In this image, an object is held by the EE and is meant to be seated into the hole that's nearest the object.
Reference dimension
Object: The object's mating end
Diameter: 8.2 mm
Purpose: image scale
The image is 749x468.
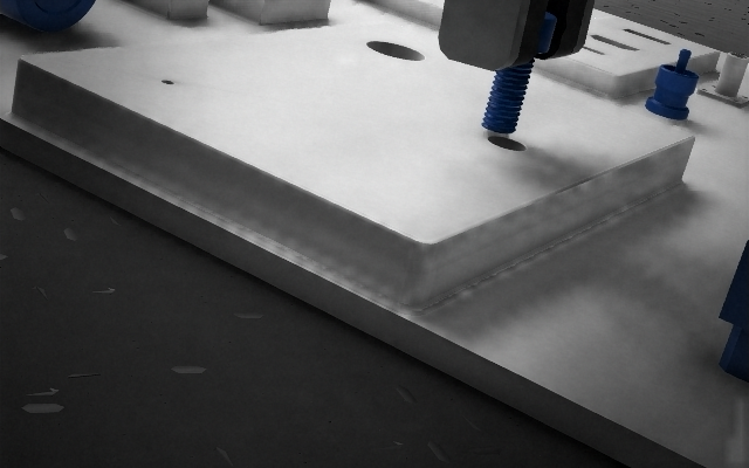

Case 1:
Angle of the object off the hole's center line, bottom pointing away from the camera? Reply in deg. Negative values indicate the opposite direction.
0
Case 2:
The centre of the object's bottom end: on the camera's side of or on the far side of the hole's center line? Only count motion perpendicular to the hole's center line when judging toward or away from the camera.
Far side
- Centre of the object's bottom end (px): x=498, y=128
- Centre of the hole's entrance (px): x=507, y=143
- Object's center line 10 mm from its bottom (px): x=509, y=88
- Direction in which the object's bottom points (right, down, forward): [-0.22, 0.91, 0.35]
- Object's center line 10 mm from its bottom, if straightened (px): x=509, y=88
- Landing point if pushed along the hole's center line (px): x=495, y=135
